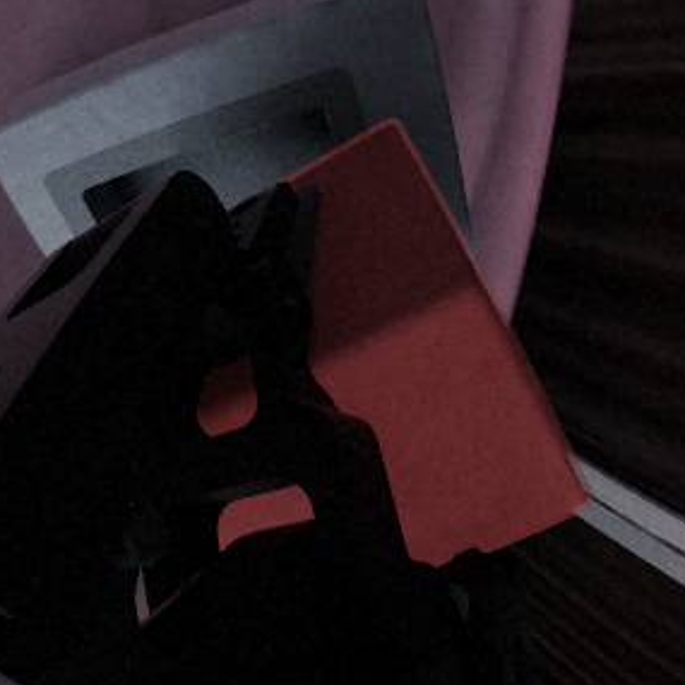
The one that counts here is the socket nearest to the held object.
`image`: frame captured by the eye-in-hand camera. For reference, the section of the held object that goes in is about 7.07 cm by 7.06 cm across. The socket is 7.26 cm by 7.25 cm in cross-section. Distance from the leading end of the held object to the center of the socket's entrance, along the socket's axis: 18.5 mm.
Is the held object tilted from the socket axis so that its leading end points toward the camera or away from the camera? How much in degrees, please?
Away, 4.1 degrees

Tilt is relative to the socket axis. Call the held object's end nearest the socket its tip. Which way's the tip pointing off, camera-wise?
Away from the camera.

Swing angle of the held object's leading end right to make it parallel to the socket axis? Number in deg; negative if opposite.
-4.9

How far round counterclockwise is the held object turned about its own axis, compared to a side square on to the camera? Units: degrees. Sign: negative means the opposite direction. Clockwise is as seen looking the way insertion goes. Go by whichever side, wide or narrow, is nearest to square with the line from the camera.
24.2

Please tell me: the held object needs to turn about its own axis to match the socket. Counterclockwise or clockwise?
Clockwise

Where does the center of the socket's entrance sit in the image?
(242, 253)

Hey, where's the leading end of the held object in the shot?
(341, 283)

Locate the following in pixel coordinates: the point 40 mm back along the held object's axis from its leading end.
(354, 387)

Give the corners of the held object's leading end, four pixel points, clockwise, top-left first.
(160, 249), (394, 111), (502, 309), (301, 406)

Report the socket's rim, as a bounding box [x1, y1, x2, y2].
[78, 103, 386, 365]

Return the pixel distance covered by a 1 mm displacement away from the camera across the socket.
2.8

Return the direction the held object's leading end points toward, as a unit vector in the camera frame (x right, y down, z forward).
[-0.06, -0.45, 0.89]

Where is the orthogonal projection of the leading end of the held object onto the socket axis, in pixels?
(244, 292)

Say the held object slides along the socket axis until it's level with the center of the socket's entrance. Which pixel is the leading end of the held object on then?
(331, 245)
